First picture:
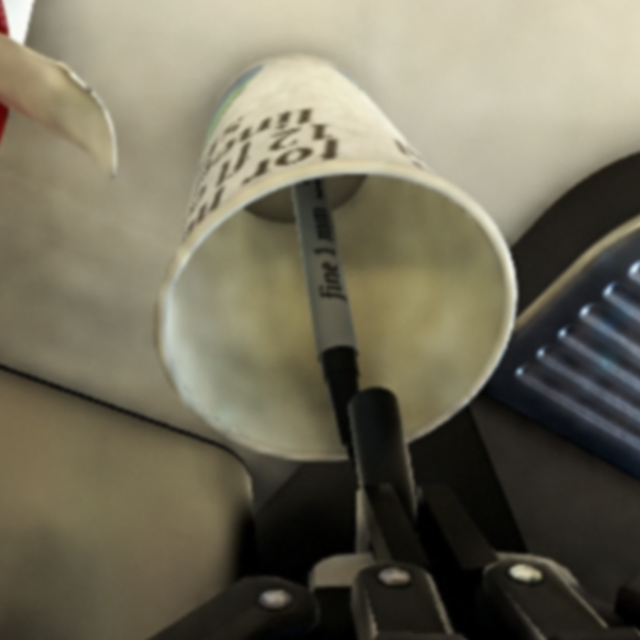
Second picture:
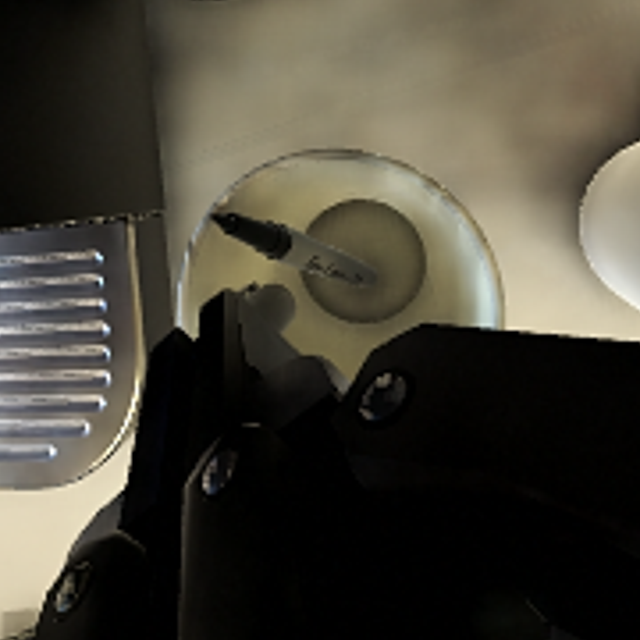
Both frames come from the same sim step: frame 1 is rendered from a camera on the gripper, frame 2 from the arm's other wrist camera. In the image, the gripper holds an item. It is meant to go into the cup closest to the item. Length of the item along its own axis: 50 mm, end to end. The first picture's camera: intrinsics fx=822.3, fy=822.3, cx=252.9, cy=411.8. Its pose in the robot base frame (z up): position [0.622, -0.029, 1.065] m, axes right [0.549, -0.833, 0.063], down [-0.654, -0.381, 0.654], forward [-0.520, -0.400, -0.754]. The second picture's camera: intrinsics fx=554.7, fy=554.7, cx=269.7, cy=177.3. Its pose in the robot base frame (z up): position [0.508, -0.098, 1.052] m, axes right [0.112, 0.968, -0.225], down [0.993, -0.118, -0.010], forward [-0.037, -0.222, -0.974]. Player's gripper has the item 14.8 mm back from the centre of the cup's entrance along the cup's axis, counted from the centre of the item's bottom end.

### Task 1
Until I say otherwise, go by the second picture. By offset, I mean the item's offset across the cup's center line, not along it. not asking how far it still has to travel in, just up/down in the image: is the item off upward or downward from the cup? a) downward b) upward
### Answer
b
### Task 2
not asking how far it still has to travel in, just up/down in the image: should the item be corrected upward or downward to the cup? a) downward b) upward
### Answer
a
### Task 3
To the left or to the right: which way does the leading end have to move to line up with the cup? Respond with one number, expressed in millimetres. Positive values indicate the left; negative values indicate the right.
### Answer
-12.8
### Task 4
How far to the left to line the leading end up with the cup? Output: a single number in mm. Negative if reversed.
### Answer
-12.8
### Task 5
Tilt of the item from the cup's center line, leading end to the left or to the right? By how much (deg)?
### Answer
Left, 1 degree
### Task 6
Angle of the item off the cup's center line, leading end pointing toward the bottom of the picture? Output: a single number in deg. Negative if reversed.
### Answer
+3
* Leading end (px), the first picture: (373, 405)
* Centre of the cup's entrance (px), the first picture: (335, 334)
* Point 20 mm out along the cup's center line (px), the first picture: (348, 385)
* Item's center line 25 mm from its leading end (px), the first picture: (386, 481)
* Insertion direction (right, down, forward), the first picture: [-0.06, -0.65, 0.75]
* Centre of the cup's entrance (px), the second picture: (331, 310)
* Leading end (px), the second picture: (273, 307)
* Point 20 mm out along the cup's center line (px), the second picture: (321, 328)
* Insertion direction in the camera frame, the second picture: [0.22, 0.01, 0.97]
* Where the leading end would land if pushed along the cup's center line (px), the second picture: (284, 295)
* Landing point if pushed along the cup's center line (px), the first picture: (363, 368)
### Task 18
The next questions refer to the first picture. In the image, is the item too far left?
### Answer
No
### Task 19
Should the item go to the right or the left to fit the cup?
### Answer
It should go to the left.
